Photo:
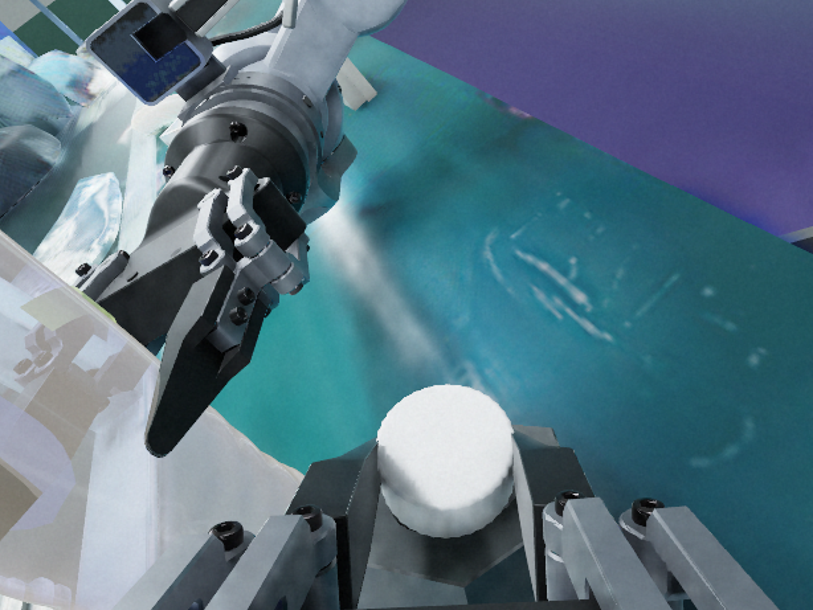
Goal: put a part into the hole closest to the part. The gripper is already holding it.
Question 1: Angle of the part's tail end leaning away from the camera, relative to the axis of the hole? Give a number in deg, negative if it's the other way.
-27
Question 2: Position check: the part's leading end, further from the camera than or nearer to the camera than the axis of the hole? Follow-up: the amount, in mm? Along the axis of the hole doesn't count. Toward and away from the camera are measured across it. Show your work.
Leading end at (447, 471), hole at (455, 485)
Gap along the axis ≈ 10.4 mm
Pushed straight in, it lands at (455, 503)
Its miss has a component of 17.1 px nearer to the camera
Scale that way ≈ 2.19 px/mm
Offset = 17.1 / 2.19 = 7.8 mm
Answer: nearer, 7.8 mm
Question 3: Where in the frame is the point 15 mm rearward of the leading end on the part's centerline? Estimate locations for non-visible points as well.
(445, 440)
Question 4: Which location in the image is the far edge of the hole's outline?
(446, 449)
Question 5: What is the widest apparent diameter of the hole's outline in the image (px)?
136 px
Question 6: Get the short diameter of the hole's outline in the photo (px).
82 px
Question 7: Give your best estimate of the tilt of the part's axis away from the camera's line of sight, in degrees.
30 degrees
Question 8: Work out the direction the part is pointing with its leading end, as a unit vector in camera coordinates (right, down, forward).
[0.03, 0.77, 0.64]
